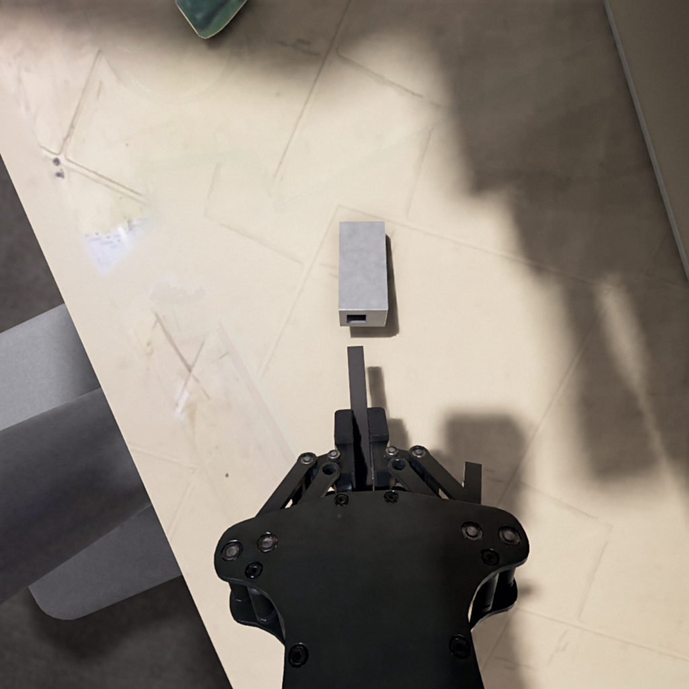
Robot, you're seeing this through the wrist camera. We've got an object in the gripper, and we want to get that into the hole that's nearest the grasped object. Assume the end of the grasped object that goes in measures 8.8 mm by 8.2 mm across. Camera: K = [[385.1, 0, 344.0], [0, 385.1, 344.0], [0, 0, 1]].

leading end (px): (355, 348)
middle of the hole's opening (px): (356, 318)
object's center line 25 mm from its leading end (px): (357, 400)
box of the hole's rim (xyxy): [346, 314, 366, 323]
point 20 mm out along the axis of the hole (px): (356, 356)
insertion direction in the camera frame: [0.01, -0.94, 0.35]
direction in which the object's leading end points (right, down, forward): [-0.04, -0.97, 0.25]
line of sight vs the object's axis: 76°
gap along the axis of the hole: 17.8 mm
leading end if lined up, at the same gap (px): (356, 351)
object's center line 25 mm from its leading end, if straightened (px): (355, 399)
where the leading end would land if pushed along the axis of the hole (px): (355, 314)
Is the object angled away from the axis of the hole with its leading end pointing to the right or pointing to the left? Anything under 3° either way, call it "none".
none
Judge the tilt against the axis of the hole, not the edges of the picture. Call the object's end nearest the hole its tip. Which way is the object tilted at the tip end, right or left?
Left
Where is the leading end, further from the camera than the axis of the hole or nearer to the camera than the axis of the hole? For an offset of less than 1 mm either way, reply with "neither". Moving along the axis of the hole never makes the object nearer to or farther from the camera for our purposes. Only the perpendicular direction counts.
nearer
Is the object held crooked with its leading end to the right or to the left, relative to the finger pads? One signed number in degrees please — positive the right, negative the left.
1
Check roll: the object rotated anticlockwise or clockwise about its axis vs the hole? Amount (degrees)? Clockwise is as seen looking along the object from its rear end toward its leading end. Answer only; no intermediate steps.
anticlockwise, 2°
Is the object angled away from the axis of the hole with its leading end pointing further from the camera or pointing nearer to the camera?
nearer
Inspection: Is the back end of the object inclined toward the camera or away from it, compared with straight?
The back end is inclined 6° away from the camera.
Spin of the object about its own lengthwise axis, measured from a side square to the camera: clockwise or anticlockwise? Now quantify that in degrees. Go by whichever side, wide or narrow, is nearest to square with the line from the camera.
anticlockwise, 1°
